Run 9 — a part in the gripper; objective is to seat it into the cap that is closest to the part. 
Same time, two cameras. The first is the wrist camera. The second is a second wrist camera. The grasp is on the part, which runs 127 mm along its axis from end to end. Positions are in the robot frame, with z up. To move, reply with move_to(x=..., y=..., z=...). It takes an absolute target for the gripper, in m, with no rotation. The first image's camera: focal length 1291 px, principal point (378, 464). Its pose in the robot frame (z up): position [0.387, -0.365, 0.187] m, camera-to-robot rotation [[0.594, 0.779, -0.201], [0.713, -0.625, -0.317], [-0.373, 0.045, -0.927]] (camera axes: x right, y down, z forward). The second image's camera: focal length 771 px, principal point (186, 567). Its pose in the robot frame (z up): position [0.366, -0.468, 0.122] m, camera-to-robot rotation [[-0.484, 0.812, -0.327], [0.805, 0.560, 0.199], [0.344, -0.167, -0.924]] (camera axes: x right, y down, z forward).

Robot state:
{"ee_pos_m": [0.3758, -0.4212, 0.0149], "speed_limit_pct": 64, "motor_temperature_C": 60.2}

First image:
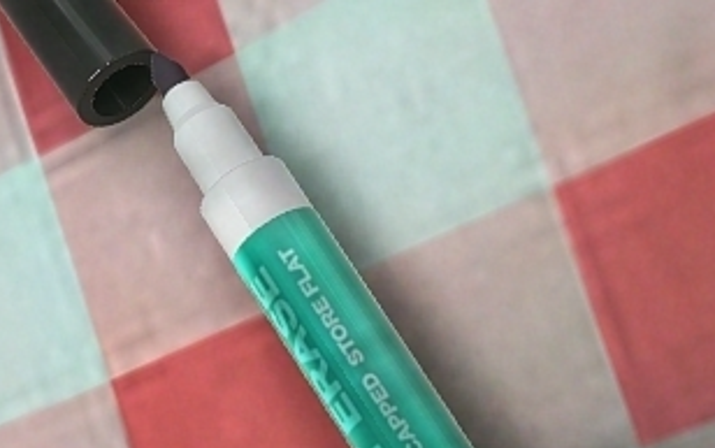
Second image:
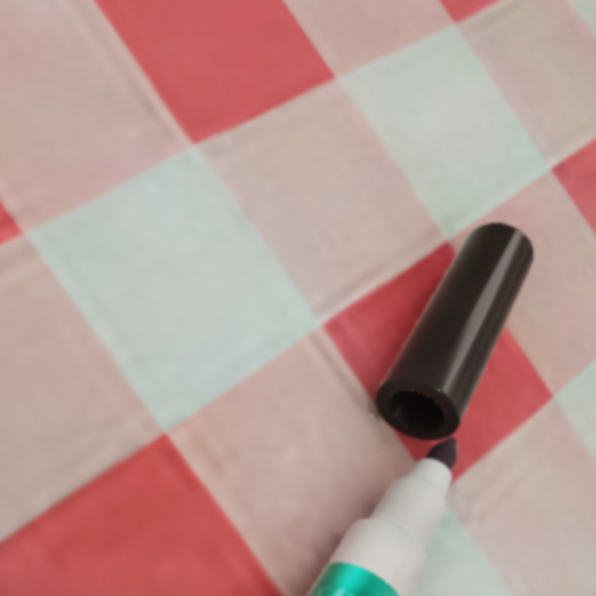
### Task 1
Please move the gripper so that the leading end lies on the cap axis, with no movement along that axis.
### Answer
move_to(x=0.3758, y=-0.4295, z=0.0132)
